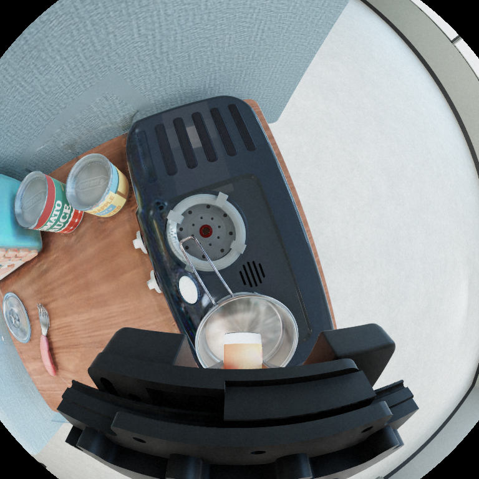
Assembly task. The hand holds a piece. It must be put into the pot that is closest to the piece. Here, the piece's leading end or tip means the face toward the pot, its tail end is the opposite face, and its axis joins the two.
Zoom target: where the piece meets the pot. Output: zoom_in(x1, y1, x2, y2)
zoom_in(150, 220, 360, 430)
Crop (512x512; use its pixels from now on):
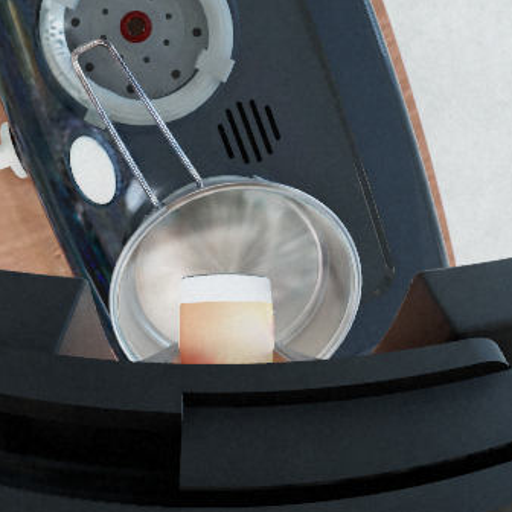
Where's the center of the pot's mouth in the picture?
(241, 304)
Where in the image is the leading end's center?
(223, 339)
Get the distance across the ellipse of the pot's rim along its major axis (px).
240 px
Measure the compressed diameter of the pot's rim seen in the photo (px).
204 px
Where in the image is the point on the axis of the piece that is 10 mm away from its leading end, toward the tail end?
(224, 359)
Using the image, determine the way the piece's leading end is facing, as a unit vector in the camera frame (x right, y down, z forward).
[-0.02, -0.16, 0.99]
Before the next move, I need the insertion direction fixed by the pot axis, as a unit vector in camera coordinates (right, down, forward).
[-0.14, 0.04, 0.99]
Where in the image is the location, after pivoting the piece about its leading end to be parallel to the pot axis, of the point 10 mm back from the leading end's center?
(228, 354)
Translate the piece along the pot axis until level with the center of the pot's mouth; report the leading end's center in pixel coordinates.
(214, 308)
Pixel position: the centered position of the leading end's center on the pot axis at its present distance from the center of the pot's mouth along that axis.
(254, 335)
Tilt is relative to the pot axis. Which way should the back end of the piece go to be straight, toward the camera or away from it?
Toward the camera, by 9°.
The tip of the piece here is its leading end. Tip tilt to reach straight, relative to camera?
9° away from the camera.
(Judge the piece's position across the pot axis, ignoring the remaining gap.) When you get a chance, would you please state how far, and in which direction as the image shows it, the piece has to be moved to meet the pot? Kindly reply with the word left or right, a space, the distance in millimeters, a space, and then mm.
right 10.2 mm
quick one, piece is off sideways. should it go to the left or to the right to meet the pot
to the right
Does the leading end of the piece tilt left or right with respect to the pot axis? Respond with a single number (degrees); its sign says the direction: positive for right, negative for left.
10
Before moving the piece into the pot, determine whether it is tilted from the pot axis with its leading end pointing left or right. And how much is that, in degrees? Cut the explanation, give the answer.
Right, 10°
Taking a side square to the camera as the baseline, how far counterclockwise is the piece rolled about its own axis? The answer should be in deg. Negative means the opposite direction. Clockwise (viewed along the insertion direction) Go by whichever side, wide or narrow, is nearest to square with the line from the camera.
-2
